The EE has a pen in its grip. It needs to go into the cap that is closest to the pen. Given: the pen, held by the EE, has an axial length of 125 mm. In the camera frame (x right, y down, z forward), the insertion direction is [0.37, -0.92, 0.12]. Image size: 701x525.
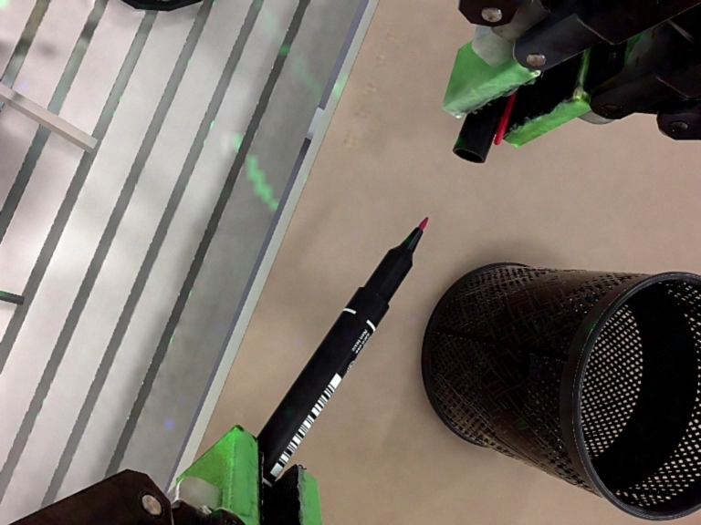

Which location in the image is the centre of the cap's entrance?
(468, 155)
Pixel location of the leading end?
(427, 217)
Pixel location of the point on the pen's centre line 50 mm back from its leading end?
(337, 351)
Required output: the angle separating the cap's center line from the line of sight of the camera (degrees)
72°
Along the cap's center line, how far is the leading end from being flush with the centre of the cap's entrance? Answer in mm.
24.0 mm
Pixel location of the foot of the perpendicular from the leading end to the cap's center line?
(441, 226)
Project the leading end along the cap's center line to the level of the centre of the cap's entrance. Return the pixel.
(456, 145)
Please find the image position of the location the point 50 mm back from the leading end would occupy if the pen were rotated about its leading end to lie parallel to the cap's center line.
(367, 371)
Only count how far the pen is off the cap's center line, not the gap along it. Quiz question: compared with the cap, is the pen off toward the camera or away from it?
Toward it
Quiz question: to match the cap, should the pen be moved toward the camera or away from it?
Away from it
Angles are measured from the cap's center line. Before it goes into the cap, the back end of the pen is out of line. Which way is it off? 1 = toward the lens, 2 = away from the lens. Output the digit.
1
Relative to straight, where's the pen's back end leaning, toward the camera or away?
It's leaning toward the camera.
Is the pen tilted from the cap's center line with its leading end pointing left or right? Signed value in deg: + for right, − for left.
11
